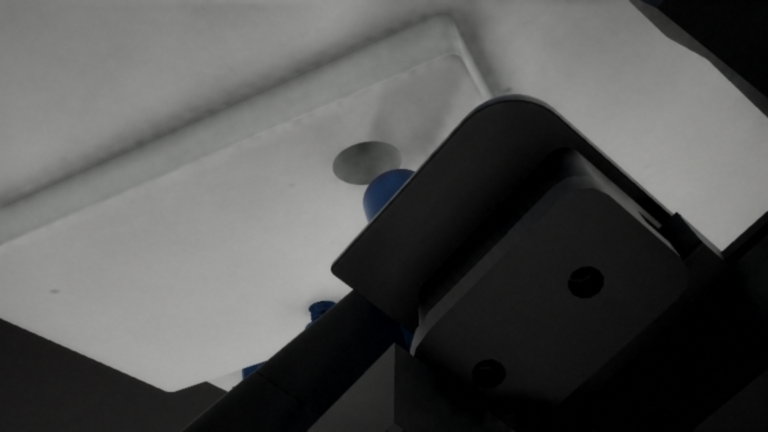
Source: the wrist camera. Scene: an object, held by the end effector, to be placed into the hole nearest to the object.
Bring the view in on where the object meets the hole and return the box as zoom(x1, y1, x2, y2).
zoom(290, 70, 490, 270)
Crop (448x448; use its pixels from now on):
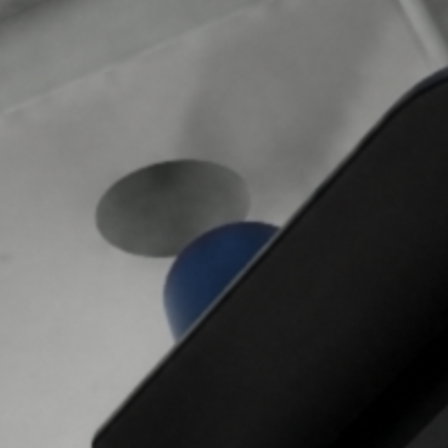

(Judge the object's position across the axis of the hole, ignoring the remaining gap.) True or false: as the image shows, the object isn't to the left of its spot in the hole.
True

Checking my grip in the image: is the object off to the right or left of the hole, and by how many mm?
Right, 5 mm

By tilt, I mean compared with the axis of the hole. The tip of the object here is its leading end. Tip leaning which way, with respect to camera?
Away from the camera.

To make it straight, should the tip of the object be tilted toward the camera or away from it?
The tip should be tilted 24° toward the camera.

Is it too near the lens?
Yes

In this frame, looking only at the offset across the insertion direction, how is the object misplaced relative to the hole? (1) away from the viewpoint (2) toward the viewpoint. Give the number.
2

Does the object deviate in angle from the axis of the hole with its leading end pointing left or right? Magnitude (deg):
5° left

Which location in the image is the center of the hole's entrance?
(174, 210)

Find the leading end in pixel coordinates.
(239, 288)

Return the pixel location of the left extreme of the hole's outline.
(96, 225)

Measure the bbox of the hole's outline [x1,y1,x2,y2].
[97, 161, 251, 256]

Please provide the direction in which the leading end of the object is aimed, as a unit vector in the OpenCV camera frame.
[-0.19, -0.51, 0.84]

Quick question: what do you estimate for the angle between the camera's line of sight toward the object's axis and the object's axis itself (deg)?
32

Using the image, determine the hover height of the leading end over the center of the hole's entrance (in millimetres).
13

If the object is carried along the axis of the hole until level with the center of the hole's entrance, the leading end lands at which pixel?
(220, 192)

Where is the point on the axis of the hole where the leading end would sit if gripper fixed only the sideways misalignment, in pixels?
(191, 306)
